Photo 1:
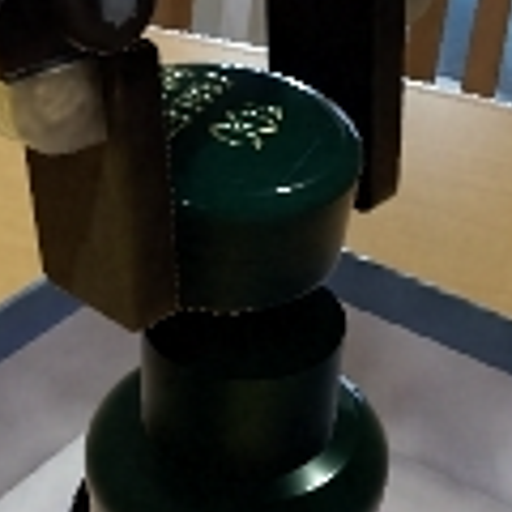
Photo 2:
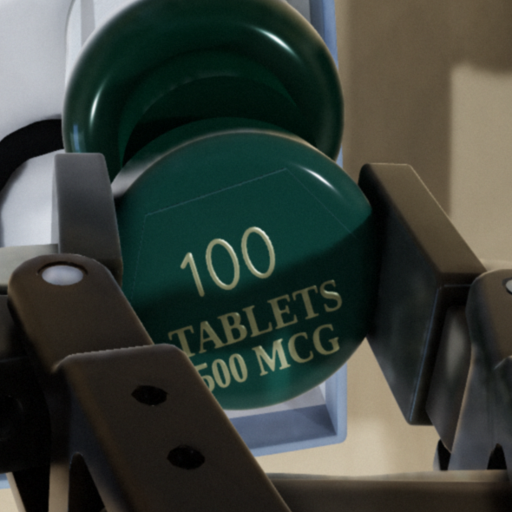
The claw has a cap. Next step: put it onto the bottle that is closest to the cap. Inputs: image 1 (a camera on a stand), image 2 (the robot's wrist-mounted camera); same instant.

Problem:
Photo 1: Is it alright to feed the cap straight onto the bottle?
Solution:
No. Tilt the cap's tail end 4 deg left and 6 deg to the far side, pivoting on its leading end. Move the cap 5.5 mm right and 5.6 mm to the near side. Then push it straight on.
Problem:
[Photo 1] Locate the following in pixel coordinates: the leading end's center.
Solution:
[210, 226]
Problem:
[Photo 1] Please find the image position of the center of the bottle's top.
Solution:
[243, 315]
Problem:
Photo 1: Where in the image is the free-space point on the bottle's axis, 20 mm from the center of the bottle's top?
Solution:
[249, 198]
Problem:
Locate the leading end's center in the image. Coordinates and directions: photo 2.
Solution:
[223, 245]
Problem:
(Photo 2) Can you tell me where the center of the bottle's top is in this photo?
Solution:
[219, 171]
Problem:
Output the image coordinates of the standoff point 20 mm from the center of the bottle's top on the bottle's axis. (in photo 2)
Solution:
[235, 216]
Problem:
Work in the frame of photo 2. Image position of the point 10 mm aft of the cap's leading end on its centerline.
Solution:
[233, 264]
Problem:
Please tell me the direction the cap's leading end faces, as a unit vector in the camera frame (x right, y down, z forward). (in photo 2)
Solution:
[-0.01, -0.25, 0.97]
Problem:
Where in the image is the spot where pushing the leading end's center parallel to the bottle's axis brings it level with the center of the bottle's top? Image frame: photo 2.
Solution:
[214, 217]
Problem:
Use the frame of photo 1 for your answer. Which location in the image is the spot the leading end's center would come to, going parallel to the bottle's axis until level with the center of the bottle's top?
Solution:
[208, 292]
